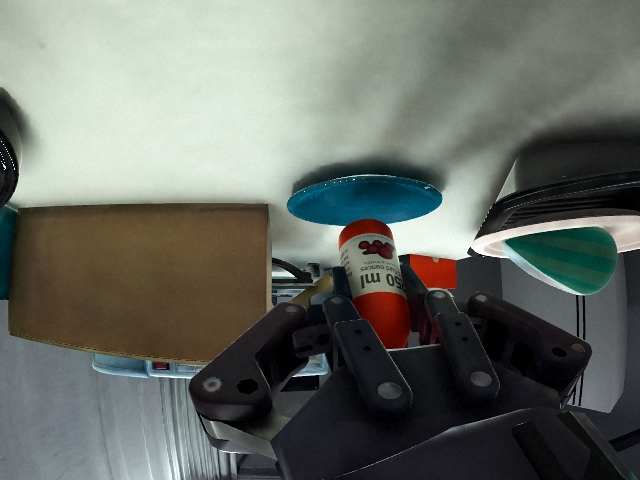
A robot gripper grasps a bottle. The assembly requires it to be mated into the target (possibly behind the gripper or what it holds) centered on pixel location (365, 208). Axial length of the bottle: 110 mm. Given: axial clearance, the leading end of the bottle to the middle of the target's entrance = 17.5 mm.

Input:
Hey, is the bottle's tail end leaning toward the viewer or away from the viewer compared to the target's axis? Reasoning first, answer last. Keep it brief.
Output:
If it were straight, the bottle would be seen about 78° from end-on
It's seen about 47° from end-on
Its tail end leans 78 - 47 = 31° toward the viewer, so its leading end points away from the viewer
Final answer: toward
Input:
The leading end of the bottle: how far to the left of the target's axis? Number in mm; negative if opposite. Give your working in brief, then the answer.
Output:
Leading end at [365, 235], target at [365, 208]
Gap along the axis ≈ 17.5 mm
Pushed straight in, it lands at [363, 208]
Its miss has a component of 1.4 px to the left
Scale that way ≈ 1.58 px/mm
Offset = 1.4 / 1.58 = 0.9 mm
Final answer: 0.9
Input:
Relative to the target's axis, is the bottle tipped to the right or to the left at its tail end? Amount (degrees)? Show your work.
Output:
Leading end at [365, 235]
50 mm back along its center line: [375, 305]
If it were straight, that would be at [367, 317]
The difference has a component of 7.2 px to the right
At about 1.78 px/mm, that's 7.2 / 1.78 = 4.0 mm
Its tail end leans asin(4.0 / 50) = 5° that way, so its leading end points to the left
Final answer: right, 5 degrees
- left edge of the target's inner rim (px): [296, 212]
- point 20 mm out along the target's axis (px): [366, 239]
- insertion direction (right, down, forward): [-0.01, -0.98, 0.19]
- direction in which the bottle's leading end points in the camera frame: [-0.01, -0.73, 0.69]
